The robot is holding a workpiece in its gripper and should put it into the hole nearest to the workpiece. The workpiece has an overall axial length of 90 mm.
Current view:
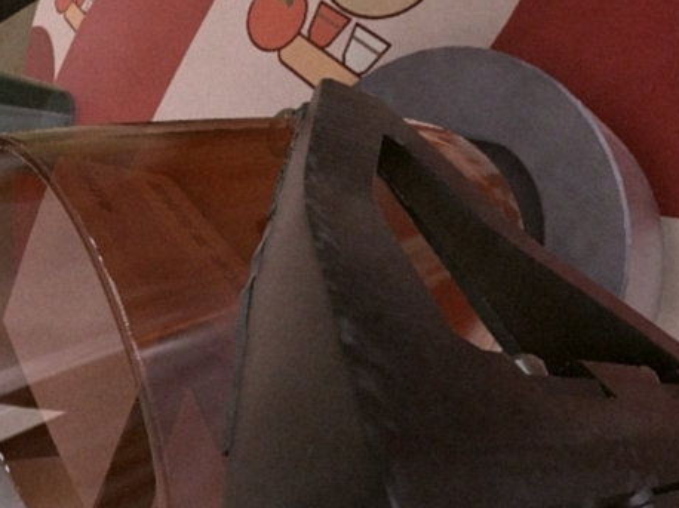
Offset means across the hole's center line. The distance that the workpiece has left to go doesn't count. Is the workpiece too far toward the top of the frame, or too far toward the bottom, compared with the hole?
Too far toward the bottom
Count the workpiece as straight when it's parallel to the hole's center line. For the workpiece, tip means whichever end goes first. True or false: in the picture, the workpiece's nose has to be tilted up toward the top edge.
False
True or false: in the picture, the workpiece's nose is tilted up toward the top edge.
True
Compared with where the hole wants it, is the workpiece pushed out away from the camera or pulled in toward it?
Pulled in
